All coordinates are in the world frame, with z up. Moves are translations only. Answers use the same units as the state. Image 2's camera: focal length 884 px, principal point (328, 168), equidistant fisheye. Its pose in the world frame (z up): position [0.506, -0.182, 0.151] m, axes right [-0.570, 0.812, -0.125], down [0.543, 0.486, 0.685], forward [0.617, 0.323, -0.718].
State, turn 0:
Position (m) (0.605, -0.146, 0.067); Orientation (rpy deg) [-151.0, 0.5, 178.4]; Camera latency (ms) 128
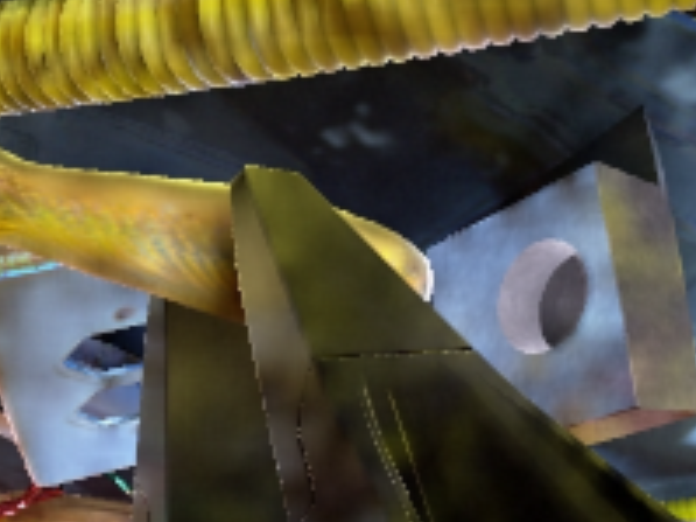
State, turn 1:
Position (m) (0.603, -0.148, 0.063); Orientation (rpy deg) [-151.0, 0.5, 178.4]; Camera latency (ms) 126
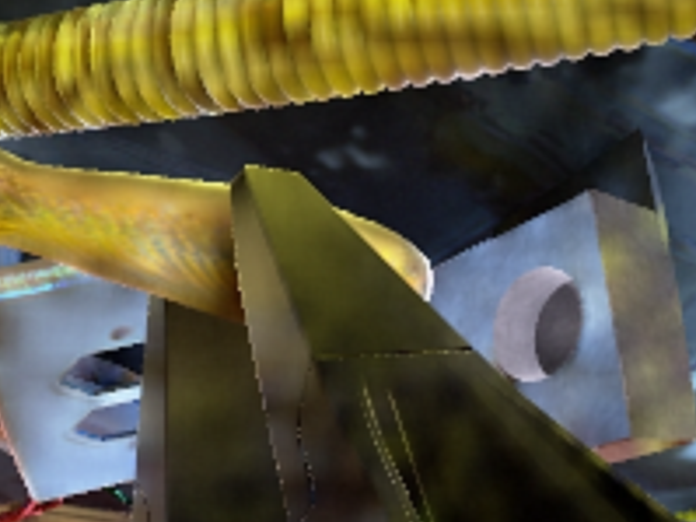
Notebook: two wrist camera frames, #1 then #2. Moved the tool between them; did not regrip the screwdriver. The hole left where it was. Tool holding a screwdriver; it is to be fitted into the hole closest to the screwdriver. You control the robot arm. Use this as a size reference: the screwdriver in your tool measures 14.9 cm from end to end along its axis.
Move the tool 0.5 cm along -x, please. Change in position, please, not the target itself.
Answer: (-0.005, 0.000, 0.000)
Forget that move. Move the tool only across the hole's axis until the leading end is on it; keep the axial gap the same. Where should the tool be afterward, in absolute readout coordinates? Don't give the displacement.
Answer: (0.602, -0.147, 0.066)
